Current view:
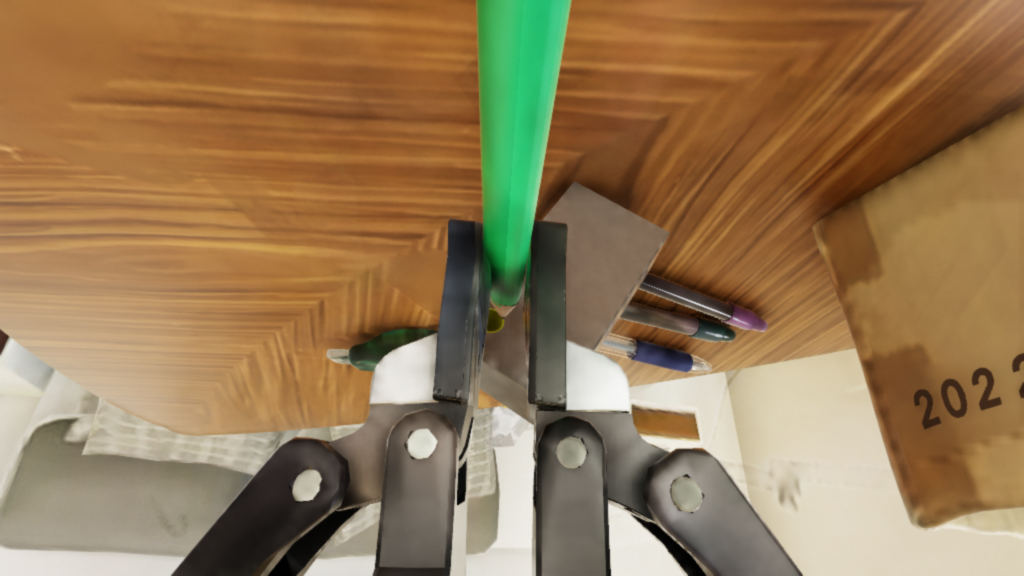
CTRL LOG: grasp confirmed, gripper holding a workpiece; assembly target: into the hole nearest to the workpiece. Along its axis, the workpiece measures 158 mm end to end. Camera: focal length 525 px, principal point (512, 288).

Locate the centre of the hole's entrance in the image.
(489, 320)
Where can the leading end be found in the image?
(502, 318)
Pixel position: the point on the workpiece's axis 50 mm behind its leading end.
(507, 248)
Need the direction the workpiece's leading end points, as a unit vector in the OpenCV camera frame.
[-0.04, 0.34, 0.94]
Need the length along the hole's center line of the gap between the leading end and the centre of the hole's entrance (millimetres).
2.1 mm
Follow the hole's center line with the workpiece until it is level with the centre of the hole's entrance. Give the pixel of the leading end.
(502, 321)
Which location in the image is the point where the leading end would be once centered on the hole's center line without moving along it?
(490, 317)
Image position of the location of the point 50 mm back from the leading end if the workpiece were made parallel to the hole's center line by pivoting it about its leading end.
(514, 208)
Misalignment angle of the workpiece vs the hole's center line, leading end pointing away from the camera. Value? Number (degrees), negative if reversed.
11
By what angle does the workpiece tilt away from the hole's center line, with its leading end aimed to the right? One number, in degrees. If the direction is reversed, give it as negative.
1
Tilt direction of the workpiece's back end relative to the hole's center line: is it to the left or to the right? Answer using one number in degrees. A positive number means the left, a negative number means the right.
1
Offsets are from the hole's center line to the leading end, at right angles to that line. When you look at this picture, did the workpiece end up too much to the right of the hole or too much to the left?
right
